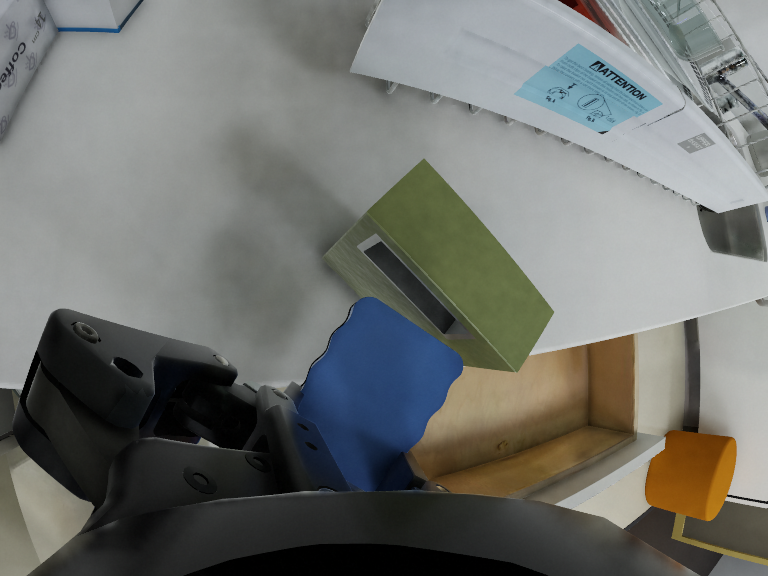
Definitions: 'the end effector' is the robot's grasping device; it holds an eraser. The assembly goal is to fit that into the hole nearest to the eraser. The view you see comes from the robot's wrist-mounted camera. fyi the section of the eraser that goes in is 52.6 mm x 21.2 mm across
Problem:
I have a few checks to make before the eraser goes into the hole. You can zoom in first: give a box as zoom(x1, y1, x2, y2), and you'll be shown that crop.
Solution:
zoom(220, 150, 590, 520)
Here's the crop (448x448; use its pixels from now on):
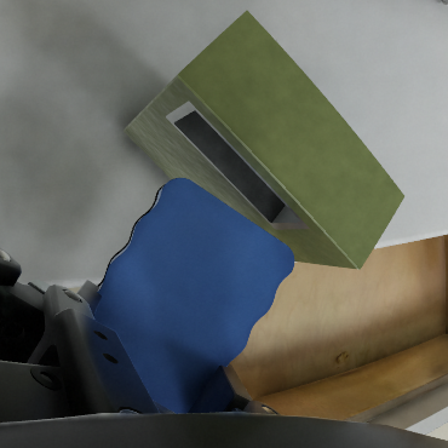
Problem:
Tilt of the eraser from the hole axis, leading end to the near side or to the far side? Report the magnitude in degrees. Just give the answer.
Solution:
8° to the near side
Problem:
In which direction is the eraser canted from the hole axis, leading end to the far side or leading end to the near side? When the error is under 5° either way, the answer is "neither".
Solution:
Near side
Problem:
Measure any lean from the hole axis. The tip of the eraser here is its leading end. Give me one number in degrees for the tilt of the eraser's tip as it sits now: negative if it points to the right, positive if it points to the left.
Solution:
+7°
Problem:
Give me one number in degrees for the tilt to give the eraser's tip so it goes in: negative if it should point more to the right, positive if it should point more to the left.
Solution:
-7°
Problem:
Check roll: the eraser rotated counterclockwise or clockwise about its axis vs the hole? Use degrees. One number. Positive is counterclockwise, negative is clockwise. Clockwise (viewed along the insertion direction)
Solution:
9
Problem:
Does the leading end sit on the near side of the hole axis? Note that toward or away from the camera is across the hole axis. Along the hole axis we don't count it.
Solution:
No
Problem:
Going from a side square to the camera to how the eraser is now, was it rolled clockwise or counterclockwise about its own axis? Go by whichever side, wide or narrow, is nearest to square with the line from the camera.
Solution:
Clockwise
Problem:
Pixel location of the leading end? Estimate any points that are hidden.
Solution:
(233, 213)
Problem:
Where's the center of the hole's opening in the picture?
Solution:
(236, 171)
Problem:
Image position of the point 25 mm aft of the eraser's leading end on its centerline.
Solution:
(194, 274)
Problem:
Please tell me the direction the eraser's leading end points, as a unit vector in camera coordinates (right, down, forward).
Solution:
[0.54, -0.81, 0.20]
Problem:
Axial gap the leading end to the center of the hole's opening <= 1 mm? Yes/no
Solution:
No
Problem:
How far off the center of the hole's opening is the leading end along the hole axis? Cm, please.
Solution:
1.0 cm
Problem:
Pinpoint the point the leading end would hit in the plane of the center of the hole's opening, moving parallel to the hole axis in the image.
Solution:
(251, 191)
